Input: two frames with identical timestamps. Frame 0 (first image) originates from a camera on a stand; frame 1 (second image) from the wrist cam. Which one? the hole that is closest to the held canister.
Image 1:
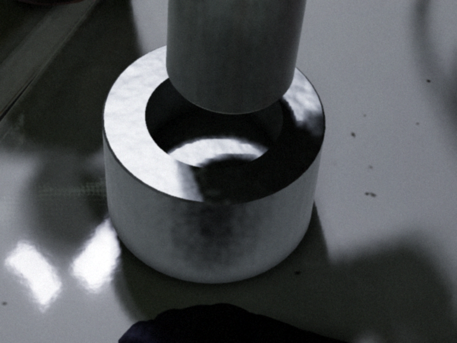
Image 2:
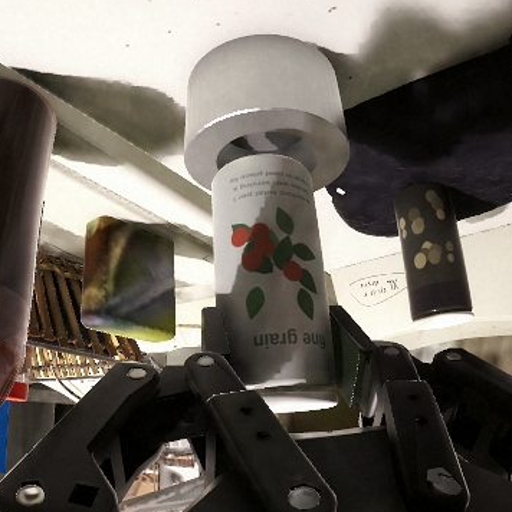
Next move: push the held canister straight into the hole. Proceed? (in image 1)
Not yet. Move the held canister 5 mm left and 7 mm toward the camera. Then slide it straight in.
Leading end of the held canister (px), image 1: (230, 70)
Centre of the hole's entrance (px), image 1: (214, 115)
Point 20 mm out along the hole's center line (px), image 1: (216, 73)
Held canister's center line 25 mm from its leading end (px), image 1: (235, 14)
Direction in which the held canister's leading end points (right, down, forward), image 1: [-0.06, 0.62, 0.78]
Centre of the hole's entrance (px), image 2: (267, 162)
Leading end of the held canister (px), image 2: (261, 180)
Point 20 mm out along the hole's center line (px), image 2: (269, 201)
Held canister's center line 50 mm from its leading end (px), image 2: (269, 295)
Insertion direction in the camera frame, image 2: [0.01, -0.92, 0.40]
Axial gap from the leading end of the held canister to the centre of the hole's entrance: 14 mm
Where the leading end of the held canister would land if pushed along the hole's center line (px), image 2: (260, 152)
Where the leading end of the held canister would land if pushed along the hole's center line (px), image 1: (228, 99)
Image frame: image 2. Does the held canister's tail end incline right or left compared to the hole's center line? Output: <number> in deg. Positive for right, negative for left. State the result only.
1
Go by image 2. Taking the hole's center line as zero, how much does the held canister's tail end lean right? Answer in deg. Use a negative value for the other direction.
1
